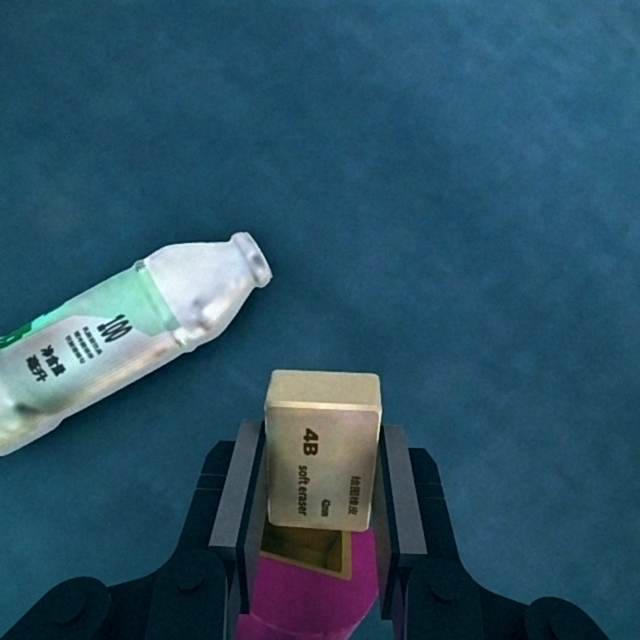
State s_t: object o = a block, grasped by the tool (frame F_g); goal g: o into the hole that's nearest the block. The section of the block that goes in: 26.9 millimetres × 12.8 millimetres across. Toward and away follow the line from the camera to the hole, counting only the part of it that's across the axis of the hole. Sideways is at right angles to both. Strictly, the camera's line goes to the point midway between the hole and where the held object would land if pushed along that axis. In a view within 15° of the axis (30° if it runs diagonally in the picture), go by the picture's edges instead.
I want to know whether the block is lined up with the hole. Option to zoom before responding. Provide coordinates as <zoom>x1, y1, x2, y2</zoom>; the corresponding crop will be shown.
<zoom>110, 260, 490, 640</zoom>
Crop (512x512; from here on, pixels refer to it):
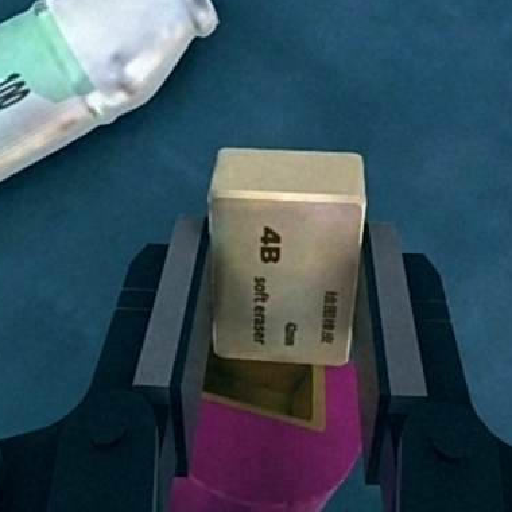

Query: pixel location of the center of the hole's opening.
[253, 375]

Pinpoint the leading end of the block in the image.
[282, 338]

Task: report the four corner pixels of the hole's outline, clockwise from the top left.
[197, 330], [312, 364], [312, 422], [186, 386]

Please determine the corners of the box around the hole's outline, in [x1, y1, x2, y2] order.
[186, 330, 312, 422]

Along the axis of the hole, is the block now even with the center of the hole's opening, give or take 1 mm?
no

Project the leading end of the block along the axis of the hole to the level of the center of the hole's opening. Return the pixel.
[252, 393]

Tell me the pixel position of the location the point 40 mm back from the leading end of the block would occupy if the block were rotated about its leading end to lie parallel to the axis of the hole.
[362, 197]

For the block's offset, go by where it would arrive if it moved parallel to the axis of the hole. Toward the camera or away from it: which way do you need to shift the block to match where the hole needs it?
Away

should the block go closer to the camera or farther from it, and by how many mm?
farther from the camera, 4.3 mm

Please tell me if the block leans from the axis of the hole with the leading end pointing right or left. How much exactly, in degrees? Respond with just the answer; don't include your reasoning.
right, 18°

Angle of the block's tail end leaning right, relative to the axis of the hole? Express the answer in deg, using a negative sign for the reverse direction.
-18

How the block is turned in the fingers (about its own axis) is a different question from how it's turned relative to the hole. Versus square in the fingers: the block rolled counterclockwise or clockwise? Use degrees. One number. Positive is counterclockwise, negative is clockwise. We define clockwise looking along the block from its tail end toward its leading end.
-1

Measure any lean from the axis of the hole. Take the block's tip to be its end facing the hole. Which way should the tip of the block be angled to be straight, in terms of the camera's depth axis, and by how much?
Toward the camera, 9°

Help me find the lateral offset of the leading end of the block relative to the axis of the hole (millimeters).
4.6 mm
